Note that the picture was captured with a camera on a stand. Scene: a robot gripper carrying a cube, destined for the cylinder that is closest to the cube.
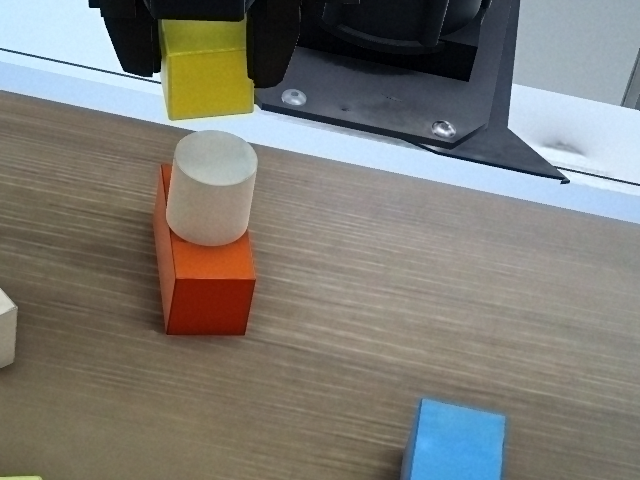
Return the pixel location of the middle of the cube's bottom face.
(205, 90)

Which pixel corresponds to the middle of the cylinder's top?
(216, 156)

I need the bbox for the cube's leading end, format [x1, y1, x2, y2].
[157, 59, 254, 122]

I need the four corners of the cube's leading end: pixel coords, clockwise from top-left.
(157, 67), (241, 59), (254, 114), (168, 122)

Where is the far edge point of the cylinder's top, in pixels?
(220, 129)

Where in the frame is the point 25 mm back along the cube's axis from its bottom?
(205, 33)

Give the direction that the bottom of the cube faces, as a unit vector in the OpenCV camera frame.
[-0.04, 0.71, 0.70]

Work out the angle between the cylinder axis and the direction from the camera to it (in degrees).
49°

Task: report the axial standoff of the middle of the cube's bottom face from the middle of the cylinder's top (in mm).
27 mm

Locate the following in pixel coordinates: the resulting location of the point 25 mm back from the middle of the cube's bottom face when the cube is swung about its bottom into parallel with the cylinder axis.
(214, 32)

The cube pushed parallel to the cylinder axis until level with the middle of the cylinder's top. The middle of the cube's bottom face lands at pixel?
(197, 148)

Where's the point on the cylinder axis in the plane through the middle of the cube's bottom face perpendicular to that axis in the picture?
(225, 98)

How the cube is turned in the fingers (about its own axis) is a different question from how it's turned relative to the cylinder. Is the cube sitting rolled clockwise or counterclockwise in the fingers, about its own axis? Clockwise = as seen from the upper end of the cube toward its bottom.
Counterclockwise

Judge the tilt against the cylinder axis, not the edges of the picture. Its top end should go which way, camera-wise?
Away from the camera.

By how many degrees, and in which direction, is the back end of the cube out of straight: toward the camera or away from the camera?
2°, toward the camera

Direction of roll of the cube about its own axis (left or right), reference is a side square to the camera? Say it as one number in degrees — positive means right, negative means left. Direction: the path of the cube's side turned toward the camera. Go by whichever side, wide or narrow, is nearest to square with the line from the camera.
8

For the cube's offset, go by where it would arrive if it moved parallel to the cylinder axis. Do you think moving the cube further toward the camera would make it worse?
No

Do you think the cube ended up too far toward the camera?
No
